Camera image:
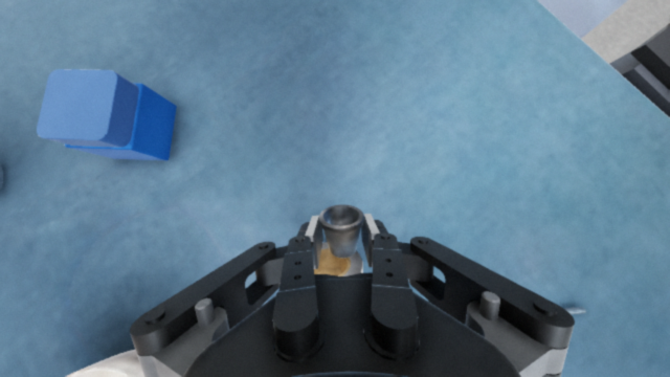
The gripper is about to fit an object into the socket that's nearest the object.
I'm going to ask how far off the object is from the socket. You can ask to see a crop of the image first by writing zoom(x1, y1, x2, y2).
zoom(260, 190, 380, 310)
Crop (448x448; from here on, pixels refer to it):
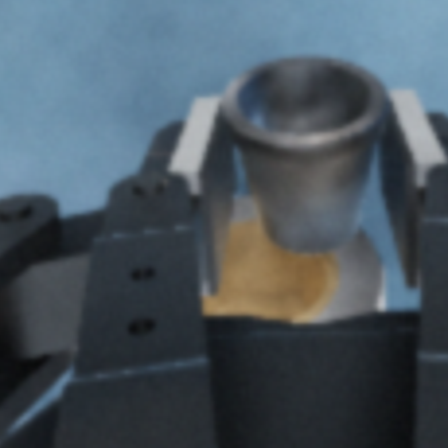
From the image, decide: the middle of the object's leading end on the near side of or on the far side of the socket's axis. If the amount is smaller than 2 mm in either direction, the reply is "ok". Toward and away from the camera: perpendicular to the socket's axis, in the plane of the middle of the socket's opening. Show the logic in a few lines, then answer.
Leading end at (310, 223), socket at (257, 273)
Gap along the axis ≈ 2.5 mm
Pushed straight in, it lands at (310, 232)
Its miss has a component of 36.0 px to the far side
Scale that way ≈ 3.46 px/mm
Offset = 36.0 / 3.46 = 10.4 mm
Answer: far side
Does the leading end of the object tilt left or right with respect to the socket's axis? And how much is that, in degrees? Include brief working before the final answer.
Leading end at (310, 223)
30 mm back along its center line: (304, 100)
If it were straight, that would be at (302, 98)
The difference has a component of 1.7 px right
At about 5.2 px/mm, that's 1.7 / 5.2 = 0.3 mm
Its tail end leans asin(0.3 / 30) = 1° that way, so its leading end points left
Answer: left, 1°
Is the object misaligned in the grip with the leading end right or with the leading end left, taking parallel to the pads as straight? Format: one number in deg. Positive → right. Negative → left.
0
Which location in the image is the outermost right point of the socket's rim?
(328, 267)
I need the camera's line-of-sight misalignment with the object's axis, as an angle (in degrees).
49°
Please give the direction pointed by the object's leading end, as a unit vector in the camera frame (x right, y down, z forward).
[0.05, 0.91, 0.41]
